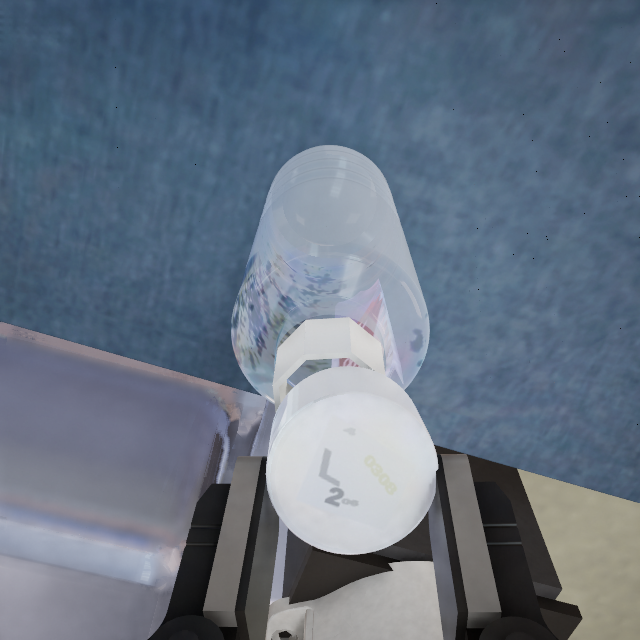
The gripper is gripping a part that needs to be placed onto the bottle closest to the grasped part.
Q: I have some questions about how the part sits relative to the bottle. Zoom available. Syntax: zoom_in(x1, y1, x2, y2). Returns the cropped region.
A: zoom_in(250, 330, 500, 580)
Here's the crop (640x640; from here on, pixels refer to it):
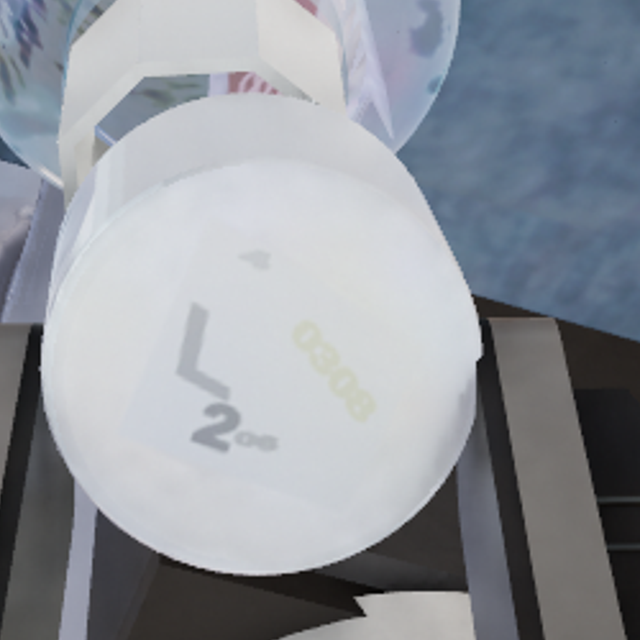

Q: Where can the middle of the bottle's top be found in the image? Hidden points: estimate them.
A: (208, 186)

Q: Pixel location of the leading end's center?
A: (246, 273)

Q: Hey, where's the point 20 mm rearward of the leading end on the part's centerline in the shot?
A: (262, 371)

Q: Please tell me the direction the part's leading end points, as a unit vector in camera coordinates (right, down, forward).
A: [-0.02, -0.19, 0.98]

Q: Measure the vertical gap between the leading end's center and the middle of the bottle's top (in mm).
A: 8.2 mm

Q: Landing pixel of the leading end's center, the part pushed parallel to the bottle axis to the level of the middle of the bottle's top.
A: (244, 219)

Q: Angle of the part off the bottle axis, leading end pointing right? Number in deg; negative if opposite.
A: -3

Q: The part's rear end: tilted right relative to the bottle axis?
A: yes

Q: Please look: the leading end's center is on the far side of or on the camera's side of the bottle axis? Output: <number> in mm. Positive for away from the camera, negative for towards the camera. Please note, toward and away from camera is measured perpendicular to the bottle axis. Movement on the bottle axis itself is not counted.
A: 3.6

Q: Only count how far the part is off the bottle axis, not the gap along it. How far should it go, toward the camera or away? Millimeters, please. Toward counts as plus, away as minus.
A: +3.6 mm

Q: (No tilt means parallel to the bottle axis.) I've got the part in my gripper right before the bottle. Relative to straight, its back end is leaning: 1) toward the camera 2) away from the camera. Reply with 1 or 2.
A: 1

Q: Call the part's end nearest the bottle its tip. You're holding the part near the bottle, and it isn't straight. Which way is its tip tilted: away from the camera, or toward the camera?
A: away

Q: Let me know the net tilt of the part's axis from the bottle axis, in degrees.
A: 16°
